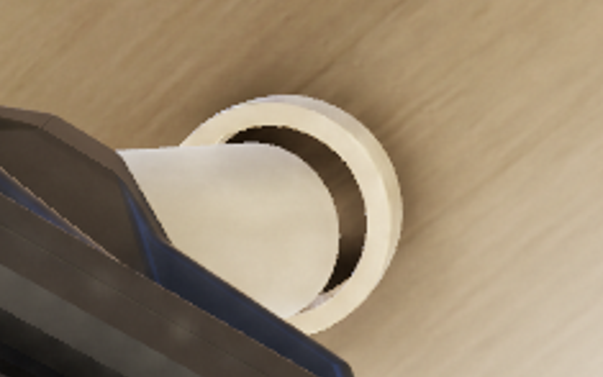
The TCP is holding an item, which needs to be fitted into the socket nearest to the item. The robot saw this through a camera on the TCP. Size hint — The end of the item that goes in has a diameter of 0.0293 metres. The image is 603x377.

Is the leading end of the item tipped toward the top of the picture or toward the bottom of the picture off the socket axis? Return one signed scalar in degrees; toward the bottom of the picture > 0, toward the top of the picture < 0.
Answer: 4.2
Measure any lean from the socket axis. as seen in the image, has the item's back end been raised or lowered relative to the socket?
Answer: it's been raised.
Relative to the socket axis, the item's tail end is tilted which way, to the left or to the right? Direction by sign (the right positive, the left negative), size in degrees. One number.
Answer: -11.0
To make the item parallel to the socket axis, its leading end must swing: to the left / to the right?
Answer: Left
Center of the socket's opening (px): (270, 221)
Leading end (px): (255, 232)
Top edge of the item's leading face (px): (258, 142)
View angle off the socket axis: 14.7°
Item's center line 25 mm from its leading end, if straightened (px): (219, 259)
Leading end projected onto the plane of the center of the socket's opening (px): (270, 221)
